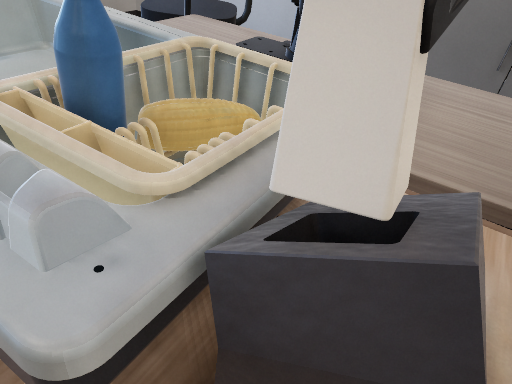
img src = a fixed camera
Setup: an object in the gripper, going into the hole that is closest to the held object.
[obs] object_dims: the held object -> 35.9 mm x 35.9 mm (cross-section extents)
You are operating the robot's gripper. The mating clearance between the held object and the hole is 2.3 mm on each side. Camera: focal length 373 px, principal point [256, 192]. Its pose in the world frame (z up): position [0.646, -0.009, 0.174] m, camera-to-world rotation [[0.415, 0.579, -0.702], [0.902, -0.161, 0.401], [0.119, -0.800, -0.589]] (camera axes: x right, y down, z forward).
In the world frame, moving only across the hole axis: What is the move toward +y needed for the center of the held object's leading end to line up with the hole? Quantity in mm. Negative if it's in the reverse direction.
0.1

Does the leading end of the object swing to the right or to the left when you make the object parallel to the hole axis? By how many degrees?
14° right

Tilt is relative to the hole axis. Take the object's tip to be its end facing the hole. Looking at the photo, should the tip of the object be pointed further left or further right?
It should be pointed further right.

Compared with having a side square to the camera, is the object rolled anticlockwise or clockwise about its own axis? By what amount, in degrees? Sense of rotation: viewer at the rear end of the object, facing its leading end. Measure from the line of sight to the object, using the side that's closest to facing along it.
14° clockwise

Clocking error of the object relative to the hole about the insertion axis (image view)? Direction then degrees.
CCW 2 deg

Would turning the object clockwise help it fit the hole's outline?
Yes.

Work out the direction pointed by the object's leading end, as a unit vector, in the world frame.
[0.23, -0.06, -0.97]

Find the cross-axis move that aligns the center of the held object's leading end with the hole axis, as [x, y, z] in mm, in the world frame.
[-0.3, 0.1, -0.2]

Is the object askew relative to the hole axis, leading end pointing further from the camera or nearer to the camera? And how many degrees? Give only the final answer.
14° further

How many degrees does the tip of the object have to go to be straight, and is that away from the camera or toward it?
14°, toward the camera
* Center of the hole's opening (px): [344, 225]
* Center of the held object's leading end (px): [341, 189]
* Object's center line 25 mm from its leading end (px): [355, 111]
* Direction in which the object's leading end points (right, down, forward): [-0.07, 0.92, 0.39]
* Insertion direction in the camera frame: [0.13, 0.99, 0.11]
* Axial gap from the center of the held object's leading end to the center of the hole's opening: 11.6 mm
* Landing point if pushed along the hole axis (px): [345, 225]
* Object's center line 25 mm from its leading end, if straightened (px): [333, 110]
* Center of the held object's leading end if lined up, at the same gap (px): [341, 189]
